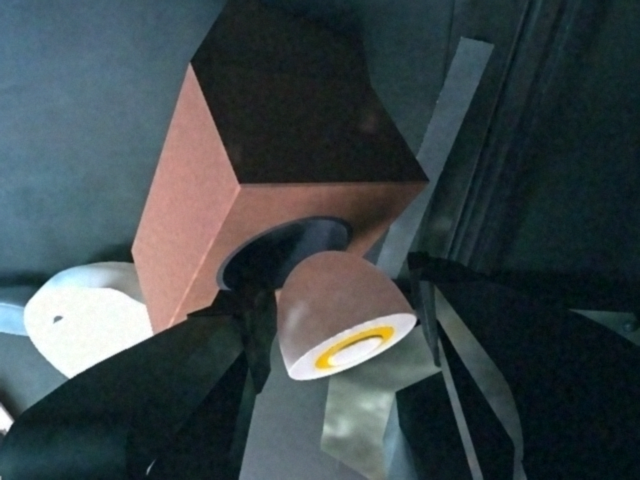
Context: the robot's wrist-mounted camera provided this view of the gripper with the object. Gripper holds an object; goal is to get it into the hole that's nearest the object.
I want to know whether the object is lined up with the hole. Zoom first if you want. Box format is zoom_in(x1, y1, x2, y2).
zoom_in(160, 120, 460, 420)
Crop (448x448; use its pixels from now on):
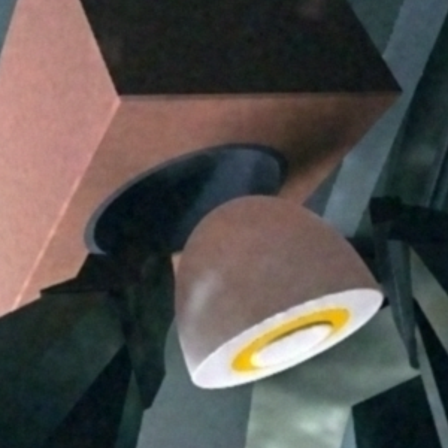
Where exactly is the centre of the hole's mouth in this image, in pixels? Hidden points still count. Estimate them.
x=189, y=208
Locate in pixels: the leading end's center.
x=229, y=208
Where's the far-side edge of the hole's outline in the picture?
x=206, y=241
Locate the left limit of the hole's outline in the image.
x=97, y=247
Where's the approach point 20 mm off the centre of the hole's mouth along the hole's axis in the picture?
x=227, y=297
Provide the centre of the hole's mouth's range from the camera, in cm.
14.9 cm
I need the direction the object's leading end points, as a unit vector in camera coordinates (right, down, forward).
[-0.38, -0.81, 0.45]
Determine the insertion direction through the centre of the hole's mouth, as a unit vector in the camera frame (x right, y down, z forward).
[-0.38, -0.82, 0.43]
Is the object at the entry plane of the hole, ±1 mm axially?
no
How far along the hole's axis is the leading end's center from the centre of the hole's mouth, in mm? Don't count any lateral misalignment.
4 mm
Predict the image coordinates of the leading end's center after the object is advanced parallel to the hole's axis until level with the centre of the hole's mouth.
x=222, y=193
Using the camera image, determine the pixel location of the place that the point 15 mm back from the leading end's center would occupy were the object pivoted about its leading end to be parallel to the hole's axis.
x=258, y=275
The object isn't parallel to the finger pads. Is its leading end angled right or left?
left
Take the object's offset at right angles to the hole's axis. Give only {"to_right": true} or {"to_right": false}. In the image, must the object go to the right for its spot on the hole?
{"to_right": false}
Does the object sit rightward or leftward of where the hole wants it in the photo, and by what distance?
Rightward, 7 mm
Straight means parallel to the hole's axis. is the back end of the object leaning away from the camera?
no
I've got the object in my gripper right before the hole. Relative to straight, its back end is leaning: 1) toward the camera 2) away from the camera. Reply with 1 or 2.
1
